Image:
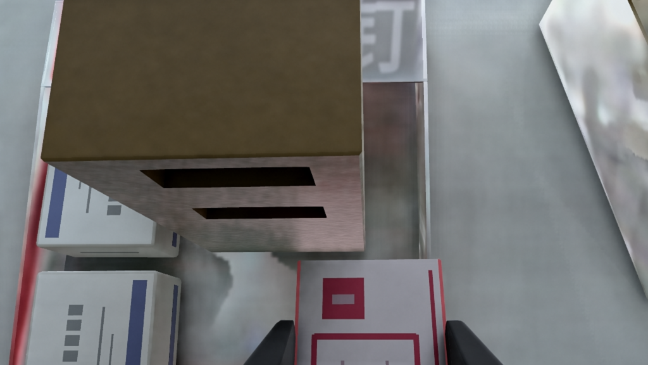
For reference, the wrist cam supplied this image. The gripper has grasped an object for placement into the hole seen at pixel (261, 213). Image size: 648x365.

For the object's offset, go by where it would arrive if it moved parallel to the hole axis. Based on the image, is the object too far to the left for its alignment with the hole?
No
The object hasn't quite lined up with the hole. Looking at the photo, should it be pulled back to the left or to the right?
It should be pulled back to the left.
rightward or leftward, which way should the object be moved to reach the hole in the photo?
leftward
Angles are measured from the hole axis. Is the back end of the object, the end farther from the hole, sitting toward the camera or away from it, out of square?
Toward the camera
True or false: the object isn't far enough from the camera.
True
